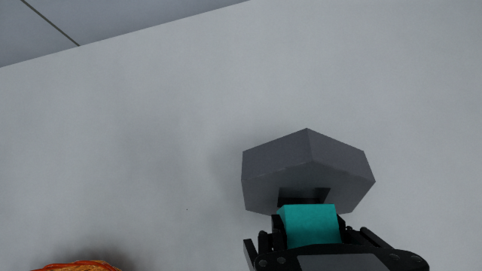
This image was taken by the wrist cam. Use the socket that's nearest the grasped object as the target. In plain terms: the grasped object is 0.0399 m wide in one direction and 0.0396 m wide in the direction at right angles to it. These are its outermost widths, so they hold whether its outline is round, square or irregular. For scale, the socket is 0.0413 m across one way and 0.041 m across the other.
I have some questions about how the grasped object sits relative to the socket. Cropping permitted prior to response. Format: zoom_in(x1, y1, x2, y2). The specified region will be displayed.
zoom_in(260, 170, 360, 270)
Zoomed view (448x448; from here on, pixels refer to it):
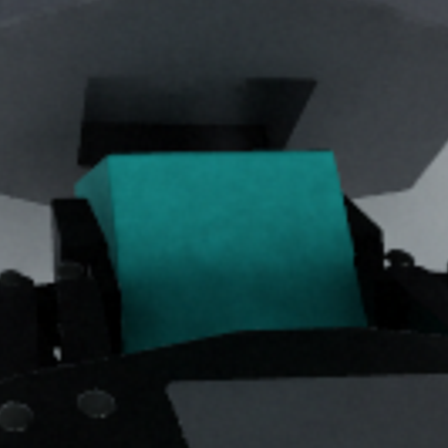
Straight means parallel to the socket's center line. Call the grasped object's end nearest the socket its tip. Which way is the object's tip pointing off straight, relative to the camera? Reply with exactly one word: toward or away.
toward
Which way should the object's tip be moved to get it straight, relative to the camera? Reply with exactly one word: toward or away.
away
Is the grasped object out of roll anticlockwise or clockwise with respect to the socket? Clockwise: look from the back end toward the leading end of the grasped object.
Clockwise
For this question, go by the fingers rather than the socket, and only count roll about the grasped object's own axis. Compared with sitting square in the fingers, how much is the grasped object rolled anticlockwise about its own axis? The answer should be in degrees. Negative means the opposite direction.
-2
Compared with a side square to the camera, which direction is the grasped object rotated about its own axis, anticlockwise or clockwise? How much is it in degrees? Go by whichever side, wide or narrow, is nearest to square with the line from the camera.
15 deg clockwise
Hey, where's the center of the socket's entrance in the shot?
[186, 126]
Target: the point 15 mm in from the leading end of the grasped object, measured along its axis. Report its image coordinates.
[203, 251]
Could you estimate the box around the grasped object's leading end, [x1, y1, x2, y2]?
[74, 148, 334, 182]
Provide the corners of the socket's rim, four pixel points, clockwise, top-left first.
[87, 76], [318, 79], [273, 170], [76, 166]
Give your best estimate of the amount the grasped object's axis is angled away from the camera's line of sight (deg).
83
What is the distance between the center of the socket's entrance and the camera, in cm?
20.7 cm
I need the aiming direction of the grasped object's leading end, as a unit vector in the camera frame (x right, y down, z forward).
[-0.02, -0.90, 0.44]
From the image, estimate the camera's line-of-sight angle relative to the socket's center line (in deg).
65
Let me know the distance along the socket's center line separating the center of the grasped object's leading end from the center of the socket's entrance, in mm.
8
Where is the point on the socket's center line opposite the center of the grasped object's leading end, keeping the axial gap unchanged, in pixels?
[192, 167]
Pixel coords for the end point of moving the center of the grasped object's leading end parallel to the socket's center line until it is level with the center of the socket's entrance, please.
[186, 126]
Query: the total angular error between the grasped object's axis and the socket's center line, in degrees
15
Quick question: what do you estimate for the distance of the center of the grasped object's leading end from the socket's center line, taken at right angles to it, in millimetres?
0
